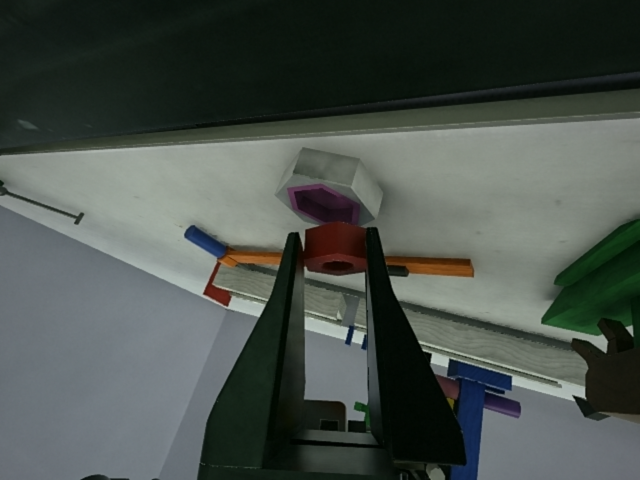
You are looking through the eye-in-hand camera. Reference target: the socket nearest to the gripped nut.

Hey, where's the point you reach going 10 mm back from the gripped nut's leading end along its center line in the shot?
x=338, y=257
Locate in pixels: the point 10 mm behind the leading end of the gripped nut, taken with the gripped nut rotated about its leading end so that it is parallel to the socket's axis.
x=332, y=256
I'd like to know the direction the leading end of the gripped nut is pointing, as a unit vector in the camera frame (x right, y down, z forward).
[0.03, -0.93, 0.38]
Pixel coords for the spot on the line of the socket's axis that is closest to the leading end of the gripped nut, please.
x=314, y=234
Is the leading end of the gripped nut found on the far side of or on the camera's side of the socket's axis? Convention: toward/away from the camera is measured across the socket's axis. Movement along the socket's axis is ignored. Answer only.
Camera's side
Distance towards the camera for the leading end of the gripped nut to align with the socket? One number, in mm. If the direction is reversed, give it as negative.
-5.8
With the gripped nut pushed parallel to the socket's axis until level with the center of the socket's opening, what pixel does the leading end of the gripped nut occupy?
x=346, y=208
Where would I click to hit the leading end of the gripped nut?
x=338, y=236
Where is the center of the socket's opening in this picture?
x=323, y=207
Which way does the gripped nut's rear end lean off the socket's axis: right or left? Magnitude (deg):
Right, 15.1°
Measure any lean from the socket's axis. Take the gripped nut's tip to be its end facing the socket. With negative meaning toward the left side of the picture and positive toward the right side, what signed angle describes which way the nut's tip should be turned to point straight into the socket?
+15.1°
